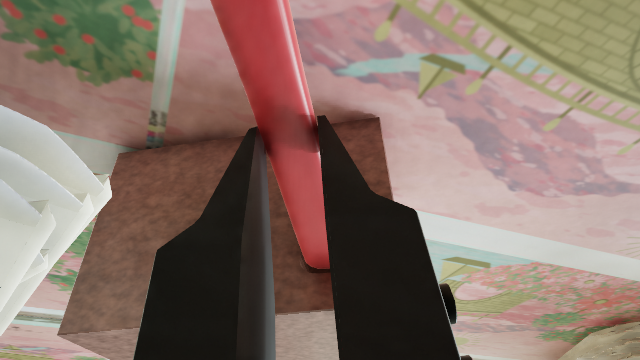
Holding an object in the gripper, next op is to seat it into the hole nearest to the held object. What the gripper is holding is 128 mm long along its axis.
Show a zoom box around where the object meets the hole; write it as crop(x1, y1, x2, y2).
crop(260, 170, 430, 340)
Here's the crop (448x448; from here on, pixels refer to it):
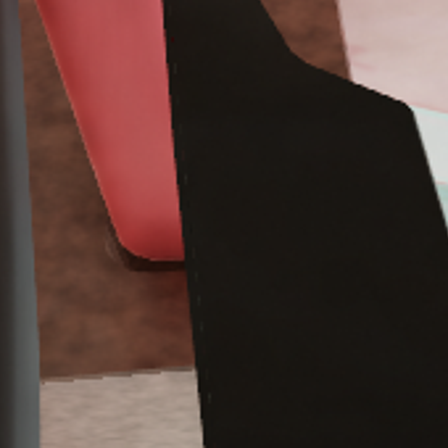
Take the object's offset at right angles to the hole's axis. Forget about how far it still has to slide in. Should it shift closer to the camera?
No
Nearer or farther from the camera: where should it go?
farther
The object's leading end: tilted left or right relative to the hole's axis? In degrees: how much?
0.8 deg left
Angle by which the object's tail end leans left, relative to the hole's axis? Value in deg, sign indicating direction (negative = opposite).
-0.8
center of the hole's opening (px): (181, 228)
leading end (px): (184, 251)
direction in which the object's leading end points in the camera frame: [0.15, 0.60, 0.79]
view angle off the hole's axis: 27.6 deg
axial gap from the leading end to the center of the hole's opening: 1.5 mm
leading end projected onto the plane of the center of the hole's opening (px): (185, 256)
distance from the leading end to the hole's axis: 3.9 mm
